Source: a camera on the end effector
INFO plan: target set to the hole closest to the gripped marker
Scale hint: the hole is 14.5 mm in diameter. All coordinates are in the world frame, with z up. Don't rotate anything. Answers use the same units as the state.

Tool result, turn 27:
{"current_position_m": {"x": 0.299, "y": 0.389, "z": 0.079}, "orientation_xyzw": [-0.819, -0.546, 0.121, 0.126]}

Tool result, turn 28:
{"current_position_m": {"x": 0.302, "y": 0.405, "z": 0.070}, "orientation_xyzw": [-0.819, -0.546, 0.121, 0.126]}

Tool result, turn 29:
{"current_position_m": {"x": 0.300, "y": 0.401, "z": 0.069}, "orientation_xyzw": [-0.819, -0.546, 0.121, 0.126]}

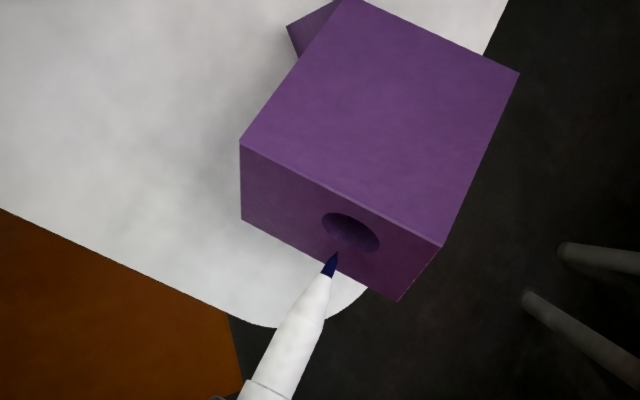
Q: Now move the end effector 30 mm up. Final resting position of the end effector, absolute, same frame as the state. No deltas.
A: {"x": 0.300, "y": 0.401, "z": 0.099}

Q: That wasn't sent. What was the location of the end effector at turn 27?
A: {"x": 0.299, "y": 0.389, "z": 0.079}
